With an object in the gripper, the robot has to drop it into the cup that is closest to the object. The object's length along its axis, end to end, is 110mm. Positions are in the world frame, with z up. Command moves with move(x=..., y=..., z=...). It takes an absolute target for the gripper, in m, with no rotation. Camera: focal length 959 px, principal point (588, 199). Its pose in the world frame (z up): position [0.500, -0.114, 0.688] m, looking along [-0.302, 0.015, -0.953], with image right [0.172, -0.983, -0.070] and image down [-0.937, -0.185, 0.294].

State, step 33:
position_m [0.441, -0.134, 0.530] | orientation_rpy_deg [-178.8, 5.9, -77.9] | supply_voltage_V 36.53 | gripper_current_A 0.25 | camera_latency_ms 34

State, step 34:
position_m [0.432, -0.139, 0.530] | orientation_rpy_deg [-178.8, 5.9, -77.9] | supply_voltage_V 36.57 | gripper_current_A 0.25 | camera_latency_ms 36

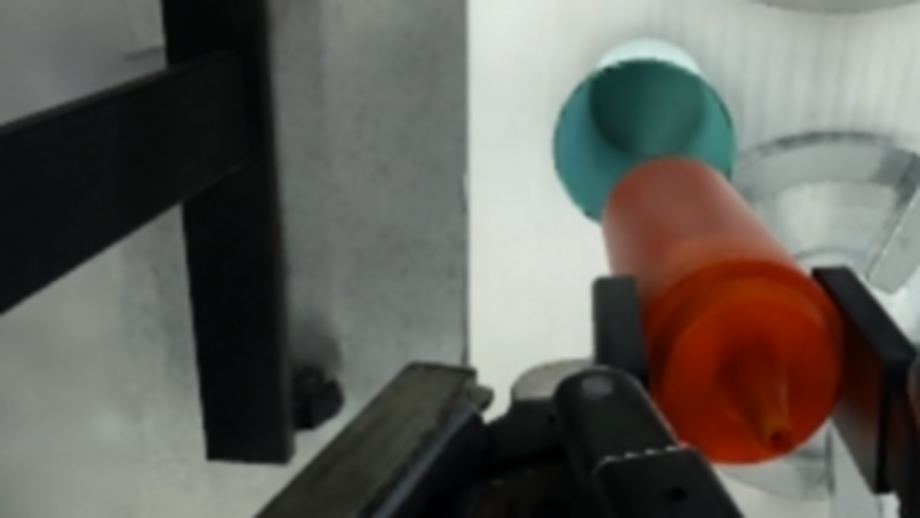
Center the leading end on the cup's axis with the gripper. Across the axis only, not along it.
move(x=0.444, y=-0.130, z=0.530)

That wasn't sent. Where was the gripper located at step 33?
[0.441, -0.134, 0.530]

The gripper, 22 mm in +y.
move(x=0.432, y=-0.117, z=0.530)
